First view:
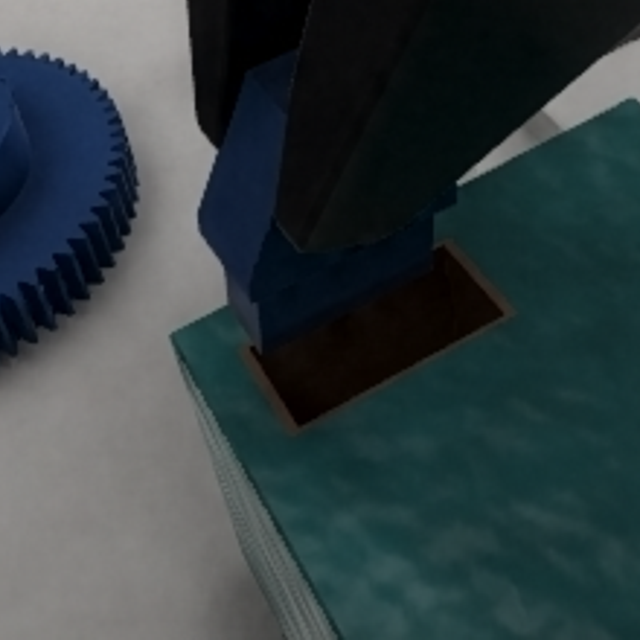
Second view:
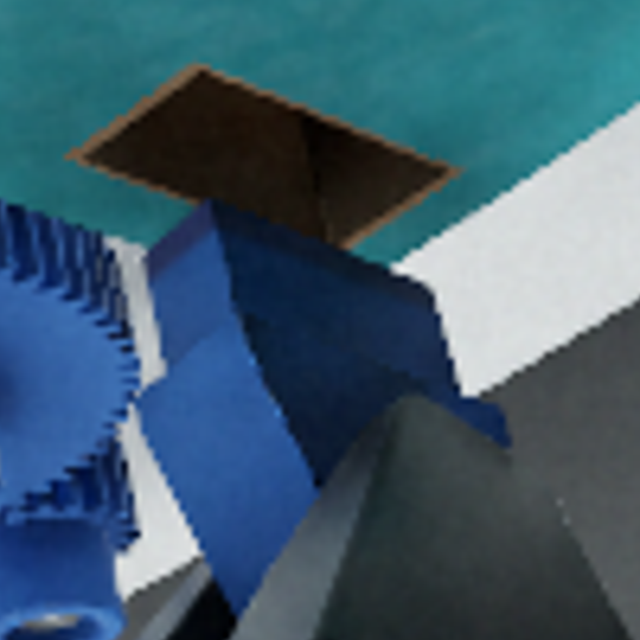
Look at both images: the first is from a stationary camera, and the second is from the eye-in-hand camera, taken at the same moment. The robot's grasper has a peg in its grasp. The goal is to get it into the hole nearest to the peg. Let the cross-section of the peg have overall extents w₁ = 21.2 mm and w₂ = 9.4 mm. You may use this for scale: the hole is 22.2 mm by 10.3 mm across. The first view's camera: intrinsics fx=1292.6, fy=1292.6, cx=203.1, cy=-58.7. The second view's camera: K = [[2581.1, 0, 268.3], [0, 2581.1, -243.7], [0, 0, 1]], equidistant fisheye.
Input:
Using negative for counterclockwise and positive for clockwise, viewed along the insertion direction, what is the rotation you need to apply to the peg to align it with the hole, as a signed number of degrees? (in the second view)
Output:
+3°
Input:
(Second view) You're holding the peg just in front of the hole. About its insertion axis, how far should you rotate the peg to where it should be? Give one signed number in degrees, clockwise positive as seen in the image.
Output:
+3°
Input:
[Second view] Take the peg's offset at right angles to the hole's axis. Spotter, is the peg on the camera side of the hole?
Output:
No
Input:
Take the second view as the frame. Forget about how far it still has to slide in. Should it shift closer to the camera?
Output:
Yes
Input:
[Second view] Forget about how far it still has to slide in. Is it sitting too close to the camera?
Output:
No
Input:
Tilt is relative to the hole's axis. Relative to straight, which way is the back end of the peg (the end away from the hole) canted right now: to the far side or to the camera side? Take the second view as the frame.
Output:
Camera side
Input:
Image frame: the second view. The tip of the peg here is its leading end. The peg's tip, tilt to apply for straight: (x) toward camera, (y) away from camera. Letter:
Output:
x
